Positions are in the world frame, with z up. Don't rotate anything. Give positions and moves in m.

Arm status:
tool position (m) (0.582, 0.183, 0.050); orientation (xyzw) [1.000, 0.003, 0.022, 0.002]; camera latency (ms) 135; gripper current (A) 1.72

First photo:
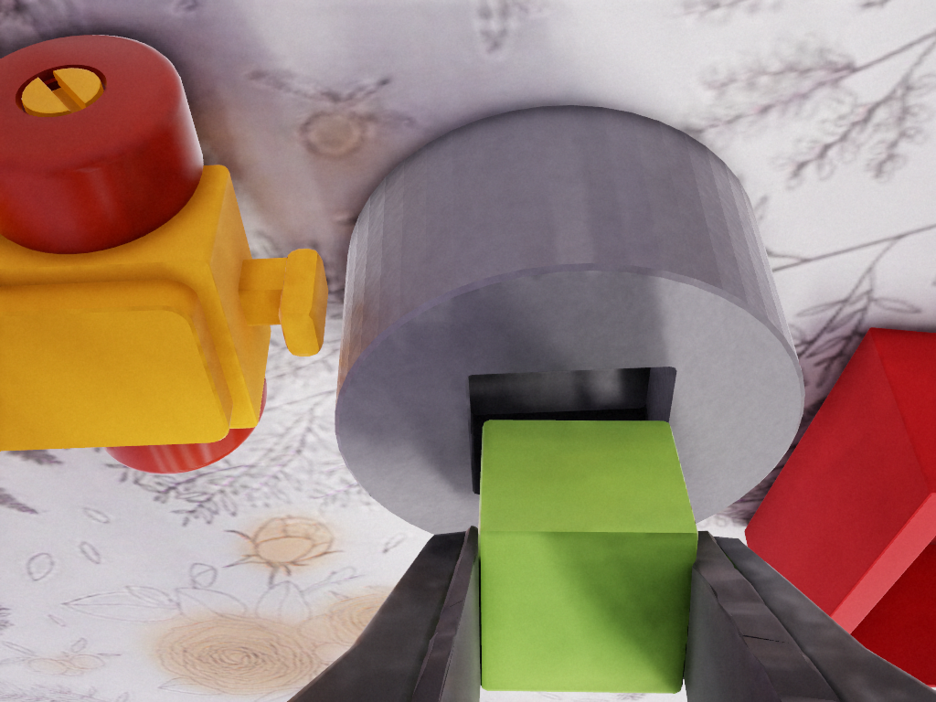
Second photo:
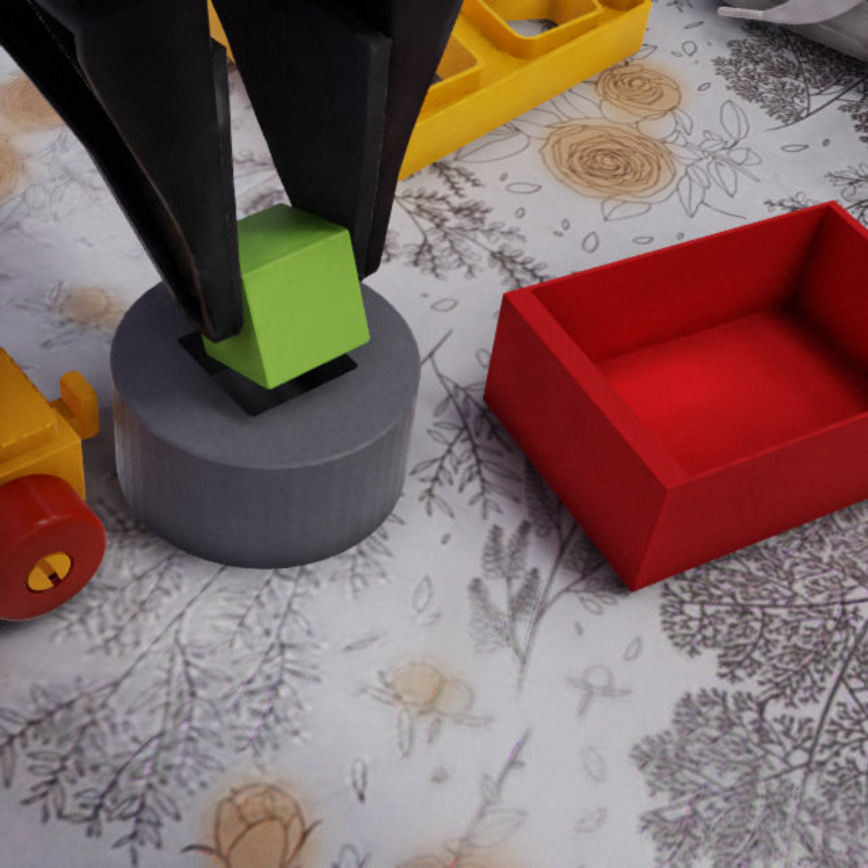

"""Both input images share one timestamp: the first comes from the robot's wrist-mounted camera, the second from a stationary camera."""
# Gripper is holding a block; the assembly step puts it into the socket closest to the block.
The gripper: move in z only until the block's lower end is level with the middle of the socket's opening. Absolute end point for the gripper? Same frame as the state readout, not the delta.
(0.582, 0.183, 0.044)
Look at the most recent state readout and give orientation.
[1.000, 0.003, 0.022, 0.002]
